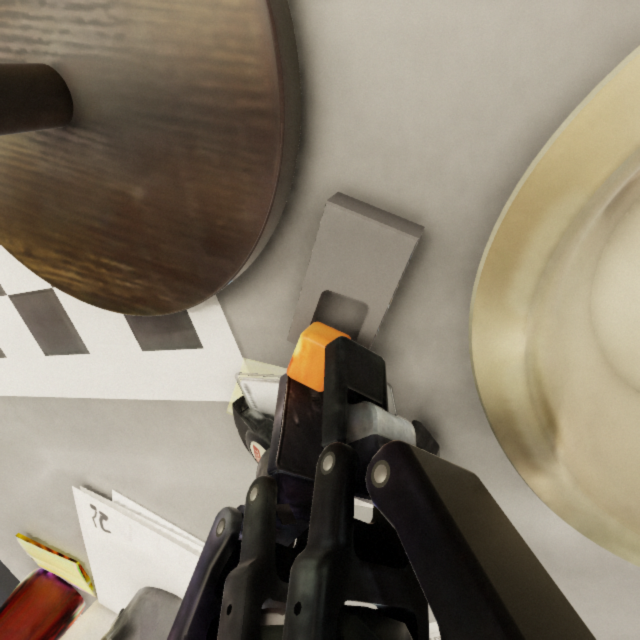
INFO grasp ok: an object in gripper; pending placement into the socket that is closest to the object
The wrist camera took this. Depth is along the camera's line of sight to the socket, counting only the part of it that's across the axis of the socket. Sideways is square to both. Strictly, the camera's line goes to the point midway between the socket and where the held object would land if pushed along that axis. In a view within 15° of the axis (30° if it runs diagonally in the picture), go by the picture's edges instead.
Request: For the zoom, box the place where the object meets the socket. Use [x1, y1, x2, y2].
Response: [230, 220, 410, 400]
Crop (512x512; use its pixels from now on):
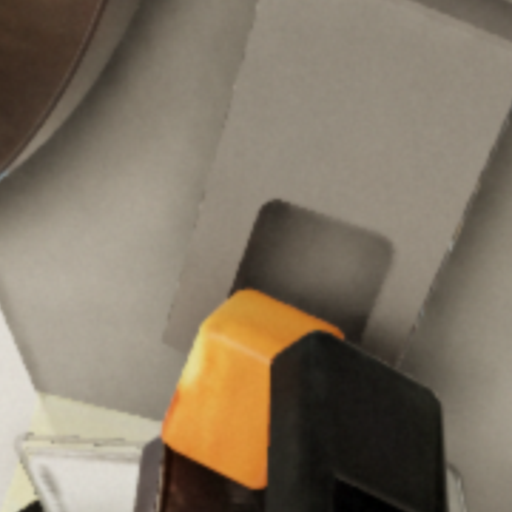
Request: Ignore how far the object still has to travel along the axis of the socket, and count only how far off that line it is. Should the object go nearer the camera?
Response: Yes
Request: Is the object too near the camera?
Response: No
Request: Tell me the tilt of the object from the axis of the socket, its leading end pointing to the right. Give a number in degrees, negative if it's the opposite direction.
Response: 9
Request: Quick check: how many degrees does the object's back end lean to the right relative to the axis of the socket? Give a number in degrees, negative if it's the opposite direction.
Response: -9
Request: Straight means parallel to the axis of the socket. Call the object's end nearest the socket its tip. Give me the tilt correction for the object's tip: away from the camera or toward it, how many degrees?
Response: Toward the camera, 4°
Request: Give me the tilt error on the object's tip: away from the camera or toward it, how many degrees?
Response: Away from the camera, 4°
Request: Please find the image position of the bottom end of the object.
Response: (272, 366)
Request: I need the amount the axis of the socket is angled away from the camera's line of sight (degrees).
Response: 36°
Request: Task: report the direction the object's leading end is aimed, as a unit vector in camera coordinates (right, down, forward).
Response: [0.45, -0.35, 0.82]
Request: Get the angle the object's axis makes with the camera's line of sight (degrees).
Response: 37°
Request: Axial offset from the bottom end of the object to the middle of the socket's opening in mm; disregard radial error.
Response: 2.5 mm
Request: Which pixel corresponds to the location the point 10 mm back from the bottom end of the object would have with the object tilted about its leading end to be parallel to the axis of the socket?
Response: (244, 410)
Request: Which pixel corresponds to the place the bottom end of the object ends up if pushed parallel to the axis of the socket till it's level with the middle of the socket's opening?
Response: (278, 356)
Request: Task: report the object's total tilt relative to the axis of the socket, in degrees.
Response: 10°
